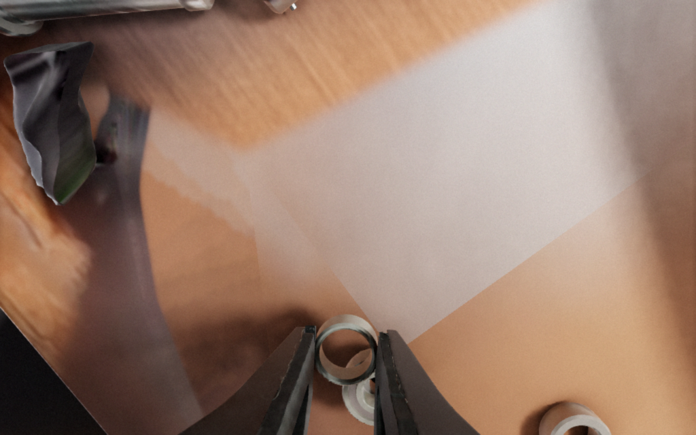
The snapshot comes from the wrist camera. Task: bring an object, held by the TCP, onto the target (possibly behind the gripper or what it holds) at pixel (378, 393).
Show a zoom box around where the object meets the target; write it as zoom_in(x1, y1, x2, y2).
zoom_in(200, 115, 520, 435)
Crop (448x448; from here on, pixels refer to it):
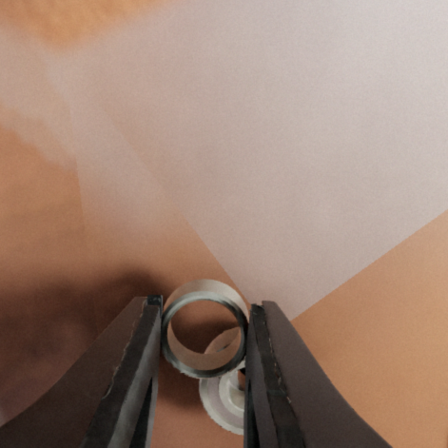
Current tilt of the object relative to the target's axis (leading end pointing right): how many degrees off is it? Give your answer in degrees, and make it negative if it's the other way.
1
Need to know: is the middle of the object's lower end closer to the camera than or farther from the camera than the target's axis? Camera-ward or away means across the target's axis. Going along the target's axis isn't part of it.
Closer
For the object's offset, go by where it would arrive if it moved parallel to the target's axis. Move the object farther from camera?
Yes
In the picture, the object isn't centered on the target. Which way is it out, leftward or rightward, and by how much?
Leftward, 8.7 mm
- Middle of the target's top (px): [250, 390]
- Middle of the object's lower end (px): [205, 319]
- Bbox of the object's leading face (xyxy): [162, 278, 248, 360]
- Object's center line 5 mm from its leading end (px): [204, 331]
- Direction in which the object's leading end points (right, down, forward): [0.04, -0.12, 0.99]
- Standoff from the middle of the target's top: 1.9 mm
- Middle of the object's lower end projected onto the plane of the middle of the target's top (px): [205, 315]
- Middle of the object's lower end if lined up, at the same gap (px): [251, 396]
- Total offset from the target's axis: 18.9 mm
